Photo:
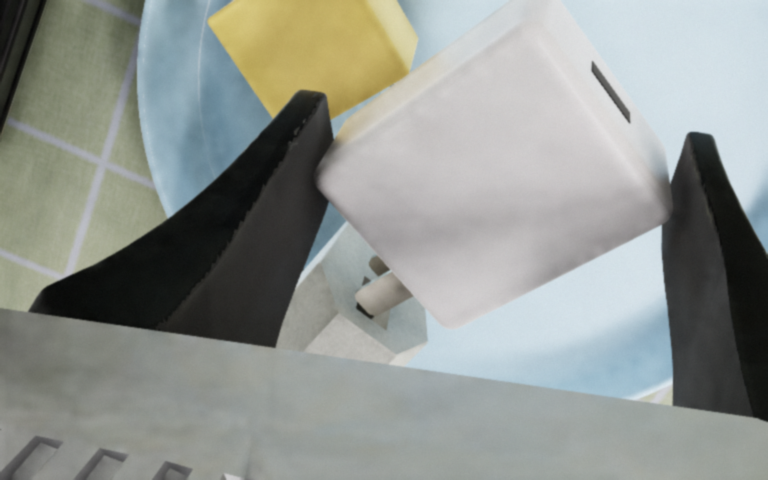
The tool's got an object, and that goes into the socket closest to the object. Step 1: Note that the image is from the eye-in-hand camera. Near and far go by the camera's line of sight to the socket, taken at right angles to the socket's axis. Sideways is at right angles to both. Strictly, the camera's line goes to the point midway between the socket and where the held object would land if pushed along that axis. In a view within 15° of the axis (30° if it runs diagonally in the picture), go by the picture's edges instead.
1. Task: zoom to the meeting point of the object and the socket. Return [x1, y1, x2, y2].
[230, 70, 610, 450]
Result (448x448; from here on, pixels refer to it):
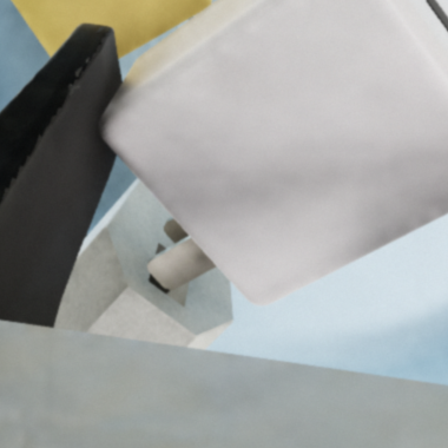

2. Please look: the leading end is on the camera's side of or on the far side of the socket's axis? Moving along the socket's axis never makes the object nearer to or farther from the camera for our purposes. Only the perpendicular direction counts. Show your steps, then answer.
Leading end at (164, 257), socket at (171, 273)
Gap along the axis ≈ 4.0 mm
Pushed straight in, it lands at (151, 271)
Its miss has a component of 11.1 px towards the camera
Scale that way ≈ 2.42 px/mm
Offset = 11.1 / 2.42 = 4.6 mm
Answer: camera's side

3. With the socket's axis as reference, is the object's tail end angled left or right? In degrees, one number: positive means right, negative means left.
14

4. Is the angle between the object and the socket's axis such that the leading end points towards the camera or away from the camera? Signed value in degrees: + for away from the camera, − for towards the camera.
6

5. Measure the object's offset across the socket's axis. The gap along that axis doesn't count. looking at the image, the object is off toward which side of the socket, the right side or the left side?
the left side

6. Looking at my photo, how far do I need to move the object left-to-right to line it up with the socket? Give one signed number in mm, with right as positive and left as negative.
+3.1 mm
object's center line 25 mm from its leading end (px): (269, 196)
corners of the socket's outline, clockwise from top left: (158, 242), (192, 267), (184, 307), (148, 281)
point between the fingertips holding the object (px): (313, 89)
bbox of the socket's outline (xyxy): [148, 242, 192, 307]
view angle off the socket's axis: 63°
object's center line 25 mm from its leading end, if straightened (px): (250, 165)
